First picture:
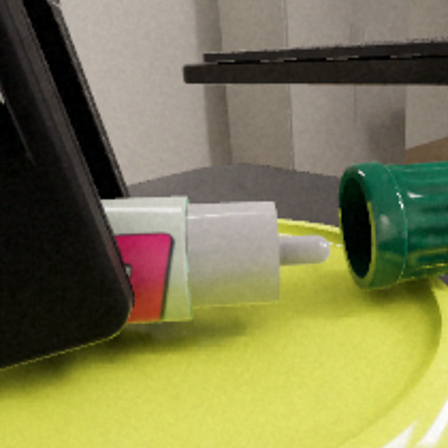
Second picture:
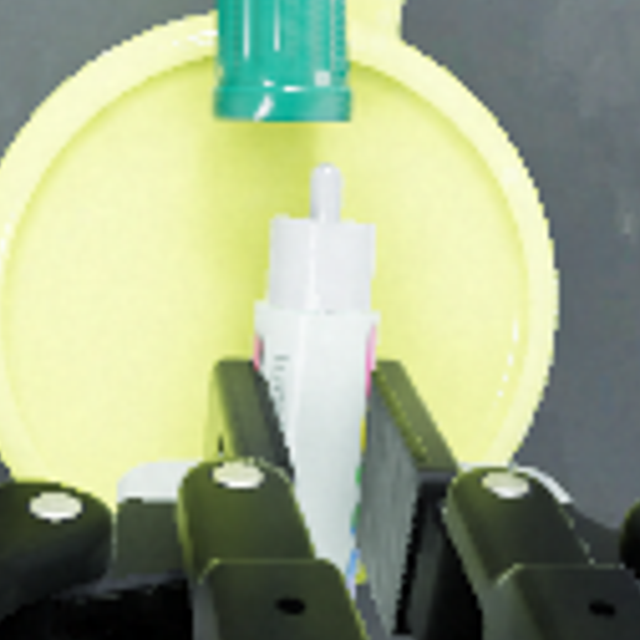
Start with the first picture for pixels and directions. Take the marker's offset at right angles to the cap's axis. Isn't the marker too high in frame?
No
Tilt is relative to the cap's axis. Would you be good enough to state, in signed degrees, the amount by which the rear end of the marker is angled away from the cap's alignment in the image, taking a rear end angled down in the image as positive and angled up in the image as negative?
-4°
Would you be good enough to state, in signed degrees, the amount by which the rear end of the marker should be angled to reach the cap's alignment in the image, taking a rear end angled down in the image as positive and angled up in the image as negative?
+4°
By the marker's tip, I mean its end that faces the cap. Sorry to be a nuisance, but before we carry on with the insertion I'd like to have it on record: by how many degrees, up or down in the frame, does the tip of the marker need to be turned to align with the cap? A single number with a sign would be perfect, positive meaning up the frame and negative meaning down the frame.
+4°
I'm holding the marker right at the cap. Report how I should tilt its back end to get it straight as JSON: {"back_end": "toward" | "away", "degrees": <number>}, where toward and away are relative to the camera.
{"back_end": "toward", "degrees": 2}
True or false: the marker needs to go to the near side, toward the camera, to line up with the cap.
False
